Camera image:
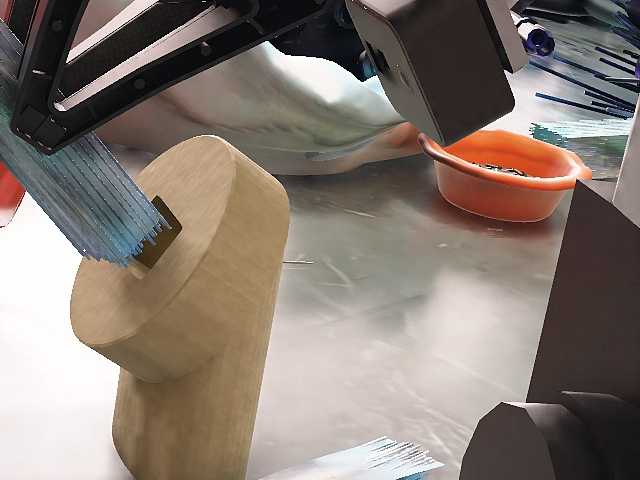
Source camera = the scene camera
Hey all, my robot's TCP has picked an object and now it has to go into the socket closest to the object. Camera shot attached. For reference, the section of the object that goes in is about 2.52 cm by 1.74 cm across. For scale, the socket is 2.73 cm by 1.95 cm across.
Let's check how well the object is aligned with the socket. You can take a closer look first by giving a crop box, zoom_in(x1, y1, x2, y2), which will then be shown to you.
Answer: zoom_in(0, 70, 310, 380)
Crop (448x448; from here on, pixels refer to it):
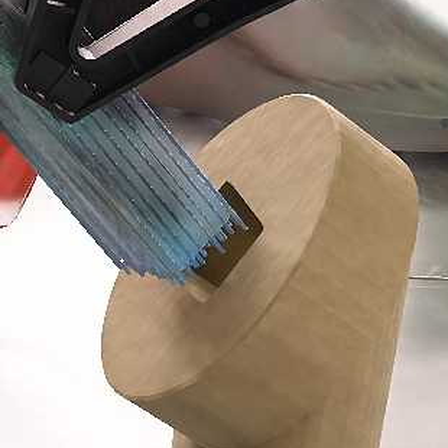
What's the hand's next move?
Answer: Tilt the object's rear end 14.5° toward the bottom of the picture and 2.3° away from the viewer, pivoting on its leading end. Turn it 21.2° clockwise, as seen from its rear end. Shift the object 4.7 mm toward the top of the picture. Then push it straight in.
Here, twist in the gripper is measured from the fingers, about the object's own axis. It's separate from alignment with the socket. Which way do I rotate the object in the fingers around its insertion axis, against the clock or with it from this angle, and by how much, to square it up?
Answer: With the clock, 22.9°
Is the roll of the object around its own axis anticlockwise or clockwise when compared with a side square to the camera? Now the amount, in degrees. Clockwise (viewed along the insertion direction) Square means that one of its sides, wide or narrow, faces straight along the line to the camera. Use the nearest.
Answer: 18.8° anticlockwise
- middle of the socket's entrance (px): (214, 242)
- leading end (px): (186, 252)
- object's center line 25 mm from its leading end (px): (108, 158)
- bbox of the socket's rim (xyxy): [166, 178, 266, 309]
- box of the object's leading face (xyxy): [129, 219, 247, 290]
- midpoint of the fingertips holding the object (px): (36, 71)
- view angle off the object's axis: 63.9°
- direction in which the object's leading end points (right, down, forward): [0.51, 0.69, 0.51]
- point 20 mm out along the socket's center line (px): (134, 186)
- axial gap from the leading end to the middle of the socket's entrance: 3.4 mm
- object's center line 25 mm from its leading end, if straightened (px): (83, 183)
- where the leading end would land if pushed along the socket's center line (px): (199, 261)
